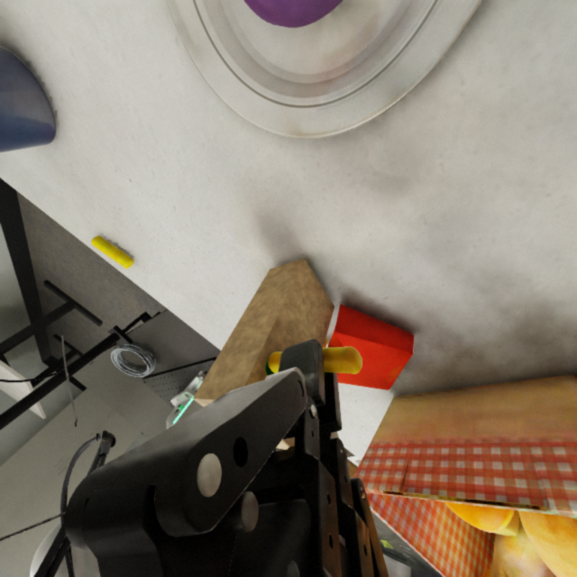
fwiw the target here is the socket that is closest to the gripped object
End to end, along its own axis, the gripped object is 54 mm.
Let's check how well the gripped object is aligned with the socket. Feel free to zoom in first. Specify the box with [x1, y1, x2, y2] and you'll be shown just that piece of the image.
[240, 280, 370, 410]
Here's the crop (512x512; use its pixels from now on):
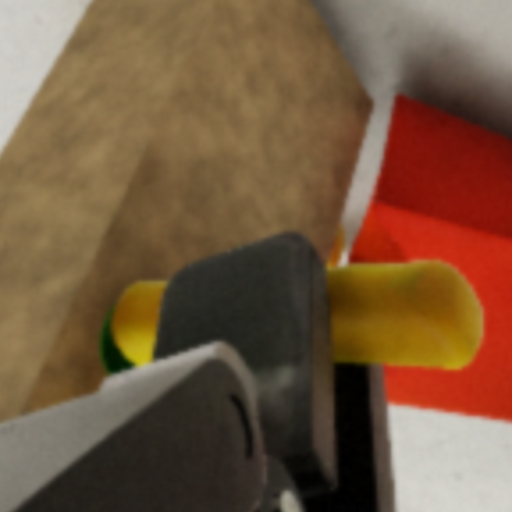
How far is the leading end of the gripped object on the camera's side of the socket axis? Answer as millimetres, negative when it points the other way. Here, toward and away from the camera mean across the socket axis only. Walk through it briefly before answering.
Leading end at (132, 328), socket at (134, 351)
Gap along the axis ≈ 0.9 mm
Pushed straight in, it lands at (127, 328)
Its miss has a component of 6.6 px nearer to the camera
Scale that way ≈ 4.25 px/mm
Offset = 6.6 / 4.25 = 1.6 mm
Final answer: 1.6
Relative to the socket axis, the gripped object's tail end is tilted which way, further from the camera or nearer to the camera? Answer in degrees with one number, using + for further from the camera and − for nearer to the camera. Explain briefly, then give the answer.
If it were straight, the gripped object would be seen about 50° from end-on
It's seen about 49° from end-on
Its tail end leans 50 - 49 = 1° nearer to the camera, so its leading end points further from the camera
Final answer: -1
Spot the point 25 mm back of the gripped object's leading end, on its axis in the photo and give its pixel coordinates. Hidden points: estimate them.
(269, 323)
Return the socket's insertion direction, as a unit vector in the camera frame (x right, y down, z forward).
[-0.80, 0.20, 0.57]
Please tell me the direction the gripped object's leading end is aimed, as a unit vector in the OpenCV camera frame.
[-0.79, 0.19, 0.58]
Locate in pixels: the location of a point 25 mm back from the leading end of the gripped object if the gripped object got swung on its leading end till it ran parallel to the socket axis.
(270, 321)
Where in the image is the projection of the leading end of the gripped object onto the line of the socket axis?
(139, 350)
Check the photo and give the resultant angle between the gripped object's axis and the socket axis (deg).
1
